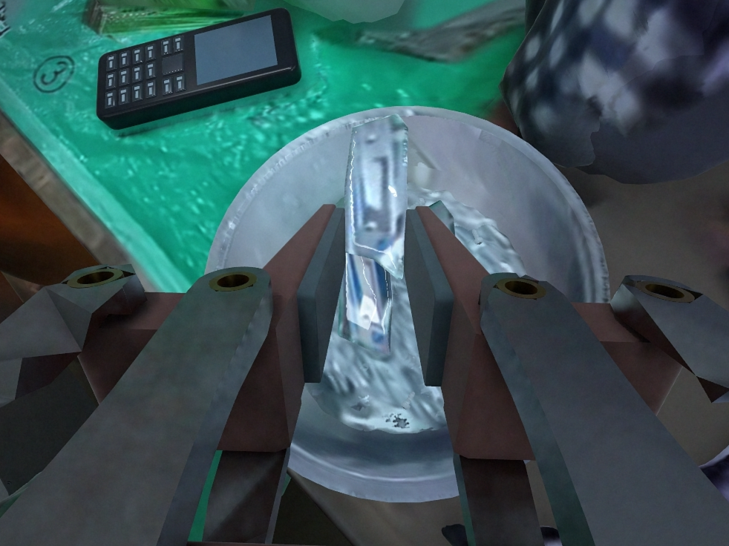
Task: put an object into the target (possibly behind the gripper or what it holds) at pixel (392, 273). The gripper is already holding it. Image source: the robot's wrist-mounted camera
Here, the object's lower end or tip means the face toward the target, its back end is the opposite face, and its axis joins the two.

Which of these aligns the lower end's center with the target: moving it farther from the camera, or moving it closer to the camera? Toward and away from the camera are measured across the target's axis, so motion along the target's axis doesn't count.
Closer

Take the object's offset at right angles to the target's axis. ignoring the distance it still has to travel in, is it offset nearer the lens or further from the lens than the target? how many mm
further from the lens, 28.1 mm

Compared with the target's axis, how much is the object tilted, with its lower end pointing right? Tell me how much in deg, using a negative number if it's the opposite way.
-6.2

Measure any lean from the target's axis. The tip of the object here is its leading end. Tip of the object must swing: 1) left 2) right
2

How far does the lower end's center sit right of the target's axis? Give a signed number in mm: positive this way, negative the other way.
-1.7

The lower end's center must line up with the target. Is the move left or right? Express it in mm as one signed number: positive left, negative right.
-1.7

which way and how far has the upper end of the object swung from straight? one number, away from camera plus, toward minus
-3.2°

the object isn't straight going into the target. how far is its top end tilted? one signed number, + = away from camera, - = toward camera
-3.2°

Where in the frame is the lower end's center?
[376, 190]

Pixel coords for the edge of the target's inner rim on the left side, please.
[211, 299]

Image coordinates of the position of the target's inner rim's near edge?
[422, 485]

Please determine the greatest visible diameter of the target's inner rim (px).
381 px

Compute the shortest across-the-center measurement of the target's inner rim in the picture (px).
367 px

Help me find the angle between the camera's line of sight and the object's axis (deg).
28.3°

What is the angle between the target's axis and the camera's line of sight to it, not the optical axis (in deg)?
17.0°

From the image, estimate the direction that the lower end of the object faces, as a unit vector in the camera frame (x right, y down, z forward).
[-0.01, 0.22, 0.98]

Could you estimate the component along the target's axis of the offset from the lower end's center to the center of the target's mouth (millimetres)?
10.9 mm

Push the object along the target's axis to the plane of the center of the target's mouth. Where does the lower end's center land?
[378, 205]

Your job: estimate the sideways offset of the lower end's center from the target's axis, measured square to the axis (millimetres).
28.2 mm
